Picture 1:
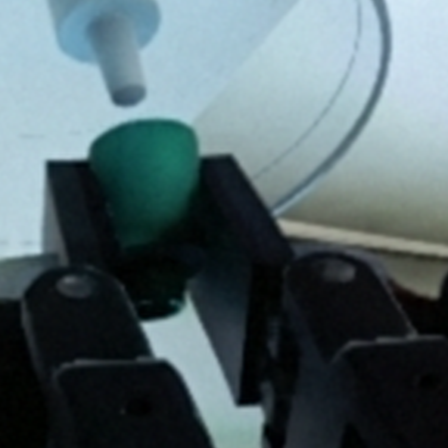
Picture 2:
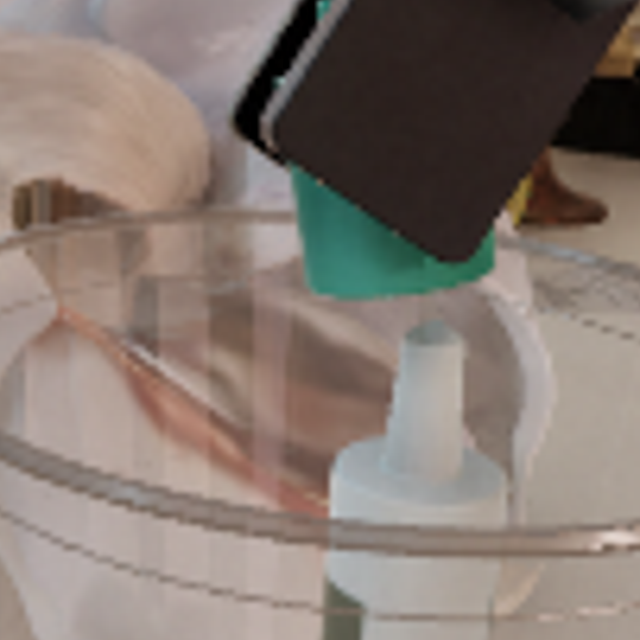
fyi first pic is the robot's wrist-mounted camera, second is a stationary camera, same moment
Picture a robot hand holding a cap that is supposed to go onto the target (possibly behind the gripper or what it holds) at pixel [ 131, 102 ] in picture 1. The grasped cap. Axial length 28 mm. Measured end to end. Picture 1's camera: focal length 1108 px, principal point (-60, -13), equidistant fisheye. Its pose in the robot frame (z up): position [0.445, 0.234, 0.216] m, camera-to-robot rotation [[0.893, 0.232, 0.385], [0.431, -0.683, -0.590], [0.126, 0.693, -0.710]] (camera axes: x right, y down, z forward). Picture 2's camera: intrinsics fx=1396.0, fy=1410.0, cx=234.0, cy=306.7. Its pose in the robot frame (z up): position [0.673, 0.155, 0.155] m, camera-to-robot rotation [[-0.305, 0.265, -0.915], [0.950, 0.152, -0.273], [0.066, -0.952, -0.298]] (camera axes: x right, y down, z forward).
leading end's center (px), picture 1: (141, 142)
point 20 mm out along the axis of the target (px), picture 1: (164, 209)
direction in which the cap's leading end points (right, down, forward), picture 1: [0.03, -0.81, 0.58]
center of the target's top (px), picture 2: (435, 324)
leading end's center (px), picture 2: (401, 282)
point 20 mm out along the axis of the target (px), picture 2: (458, 124)
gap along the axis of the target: 4.6 mm
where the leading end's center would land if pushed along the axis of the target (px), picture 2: (396, 326)
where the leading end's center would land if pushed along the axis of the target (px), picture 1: (134, 119)
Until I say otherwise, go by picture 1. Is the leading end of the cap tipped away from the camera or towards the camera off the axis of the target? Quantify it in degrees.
towards, 7°
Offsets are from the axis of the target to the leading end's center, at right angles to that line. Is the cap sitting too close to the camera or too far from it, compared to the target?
Too far
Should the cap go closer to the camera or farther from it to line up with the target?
Closer
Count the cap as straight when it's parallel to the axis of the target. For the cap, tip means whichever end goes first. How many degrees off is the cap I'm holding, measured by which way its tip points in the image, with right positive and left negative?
12°
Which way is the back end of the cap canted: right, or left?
It's canted left.
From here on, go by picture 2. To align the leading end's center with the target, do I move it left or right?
right
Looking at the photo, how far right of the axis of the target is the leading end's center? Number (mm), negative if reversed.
-3.8
